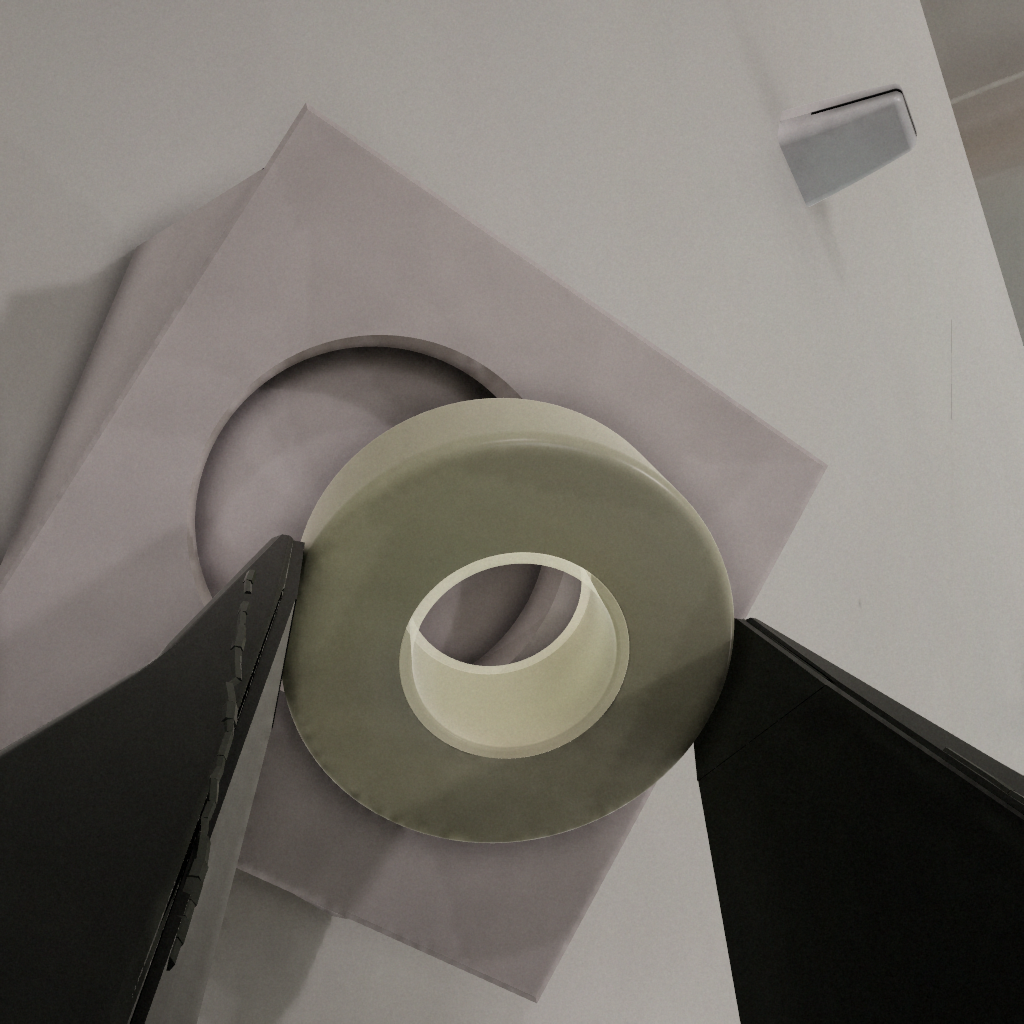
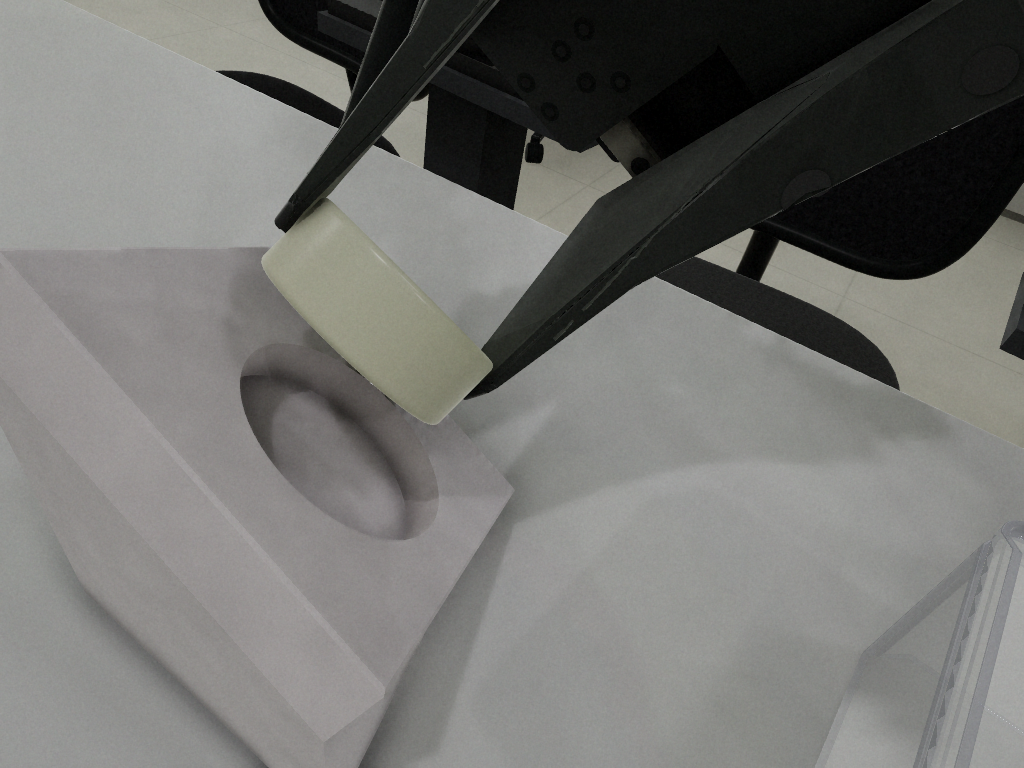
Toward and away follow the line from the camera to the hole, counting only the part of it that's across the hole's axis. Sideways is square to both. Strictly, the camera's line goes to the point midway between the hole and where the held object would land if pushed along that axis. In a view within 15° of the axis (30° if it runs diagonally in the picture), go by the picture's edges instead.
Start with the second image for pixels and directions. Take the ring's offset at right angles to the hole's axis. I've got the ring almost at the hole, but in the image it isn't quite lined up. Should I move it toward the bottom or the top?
bottom
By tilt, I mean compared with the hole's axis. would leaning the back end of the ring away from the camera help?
no
